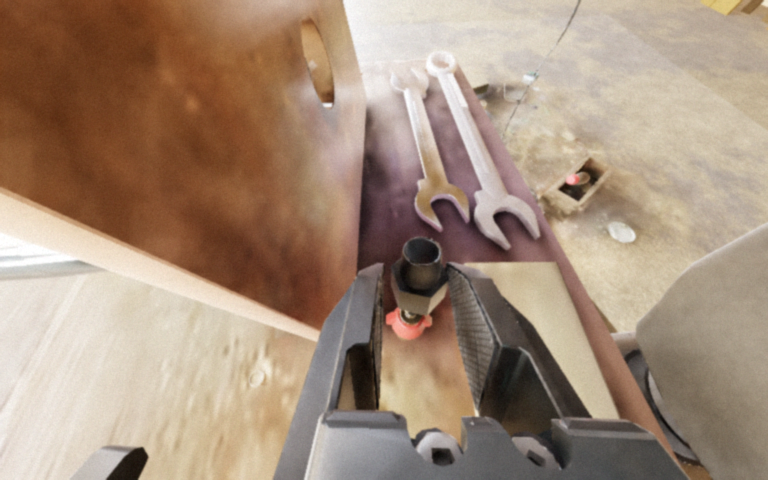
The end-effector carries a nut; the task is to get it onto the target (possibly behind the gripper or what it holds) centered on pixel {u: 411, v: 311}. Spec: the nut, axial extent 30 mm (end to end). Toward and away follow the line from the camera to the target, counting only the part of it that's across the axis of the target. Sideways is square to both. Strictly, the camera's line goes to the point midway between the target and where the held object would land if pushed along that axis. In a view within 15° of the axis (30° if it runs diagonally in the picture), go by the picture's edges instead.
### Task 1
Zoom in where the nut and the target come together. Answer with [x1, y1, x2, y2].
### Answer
[360, 240, 460, 340]
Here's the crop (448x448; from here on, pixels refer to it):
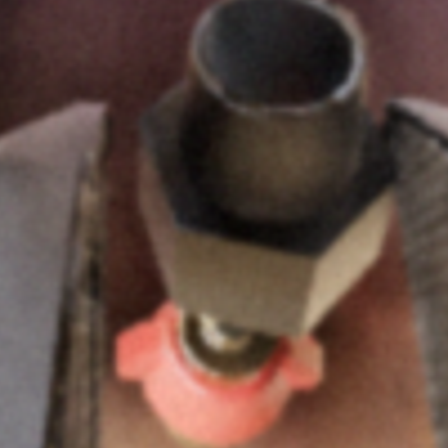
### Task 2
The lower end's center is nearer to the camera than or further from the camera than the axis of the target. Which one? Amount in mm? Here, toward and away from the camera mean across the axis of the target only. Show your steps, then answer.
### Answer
Lower end at [255, 231], target at [230, 318]
Gap along the axis ≈ 3.8 mm
Pushed straight on, it lands at [251, 243]
Its miss has a component of 77.8 px further from the camera
Scale that way ≈ 9.27 px/mm
Offset = 77.8 / 9.27 = 8.4 mm
Answer: 8.4 mm further
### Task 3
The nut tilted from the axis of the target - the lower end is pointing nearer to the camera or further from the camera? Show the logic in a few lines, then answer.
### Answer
Lower end at [255, 231]
30 mm back along its center line: [279, 46]
If it were straight, that would be at [293, 112]
The difference has a component of 61.5 px further from the camera
At about 10.82 px/mm, that's 61.5 / 10.82 = 5.7 mm
Its rear end leans asin(5.7 / 30) = 11° that way, so its lower end points nearer to the camera
Answer: nearer
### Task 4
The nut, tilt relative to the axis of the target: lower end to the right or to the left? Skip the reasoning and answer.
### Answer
right
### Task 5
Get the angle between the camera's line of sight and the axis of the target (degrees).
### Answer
15
